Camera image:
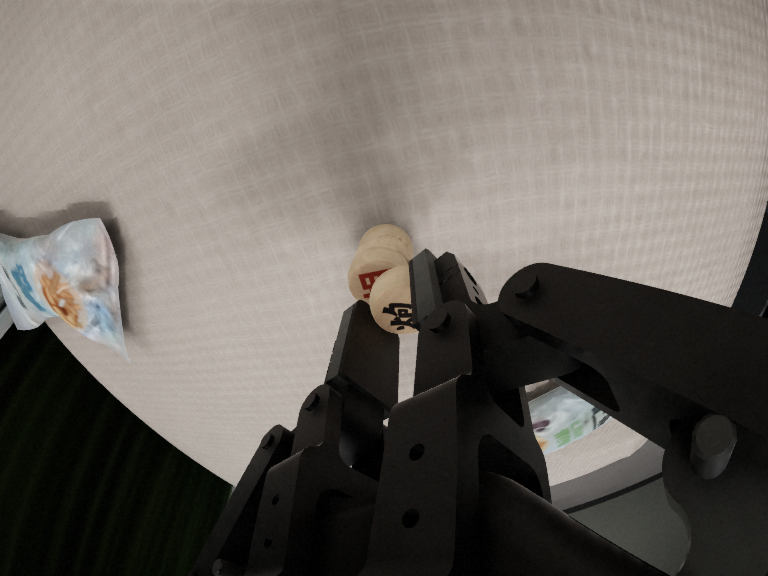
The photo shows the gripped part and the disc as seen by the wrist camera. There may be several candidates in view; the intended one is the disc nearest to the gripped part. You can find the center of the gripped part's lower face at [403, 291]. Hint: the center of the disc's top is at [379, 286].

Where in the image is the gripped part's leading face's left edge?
[370, 293]
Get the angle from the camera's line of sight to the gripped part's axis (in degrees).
39°
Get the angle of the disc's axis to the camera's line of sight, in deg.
37°
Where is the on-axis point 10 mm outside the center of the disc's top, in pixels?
[378, 303]
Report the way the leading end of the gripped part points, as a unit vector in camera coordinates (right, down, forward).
[-0.07, -0.61, 0.79]
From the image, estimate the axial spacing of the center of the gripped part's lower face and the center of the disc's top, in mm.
6 mm
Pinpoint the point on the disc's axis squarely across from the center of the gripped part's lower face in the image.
[378, 297]
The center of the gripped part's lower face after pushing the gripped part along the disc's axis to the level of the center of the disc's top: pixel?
[402, 280]
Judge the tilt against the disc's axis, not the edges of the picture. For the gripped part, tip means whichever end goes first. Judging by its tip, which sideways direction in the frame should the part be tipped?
Right
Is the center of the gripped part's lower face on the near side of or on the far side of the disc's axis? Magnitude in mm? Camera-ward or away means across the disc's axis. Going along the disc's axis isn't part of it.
Near side, 2 mm
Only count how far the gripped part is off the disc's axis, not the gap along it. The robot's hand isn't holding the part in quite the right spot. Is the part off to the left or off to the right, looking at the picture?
It's off to the right.
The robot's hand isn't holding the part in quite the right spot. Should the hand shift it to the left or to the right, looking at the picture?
It should shift it to the left.
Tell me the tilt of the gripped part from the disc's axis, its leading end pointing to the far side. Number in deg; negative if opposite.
0
